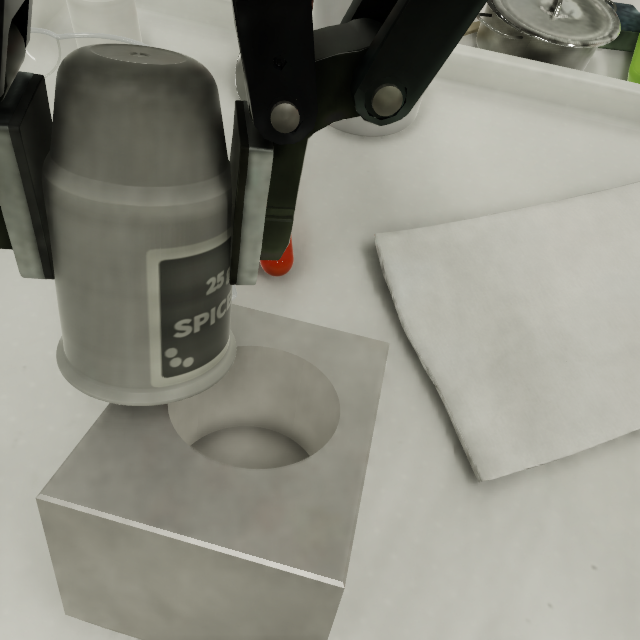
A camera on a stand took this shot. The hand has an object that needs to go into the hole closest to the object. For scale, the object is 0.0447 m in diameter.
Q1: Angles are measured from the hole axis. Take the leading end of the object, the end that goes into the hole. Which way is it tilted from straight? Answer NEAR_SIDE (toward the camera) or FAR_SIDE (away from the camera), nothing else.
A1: NEAR_SIDE
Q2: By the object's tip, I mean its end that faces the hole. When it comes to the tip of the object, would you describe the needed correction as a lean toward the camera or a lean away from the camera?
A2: Away
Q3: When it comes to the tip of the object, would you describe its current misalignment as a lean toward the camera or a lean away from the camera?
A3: Toward
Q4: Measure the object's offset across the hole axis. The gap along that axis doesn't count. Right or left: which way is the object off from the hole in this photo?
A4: It's off to the left.
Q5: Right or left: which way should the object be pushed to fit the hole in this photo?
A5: It should be pushed to the right.
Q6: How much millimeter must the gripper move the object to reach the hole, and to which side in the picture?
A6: 29 mm to the right
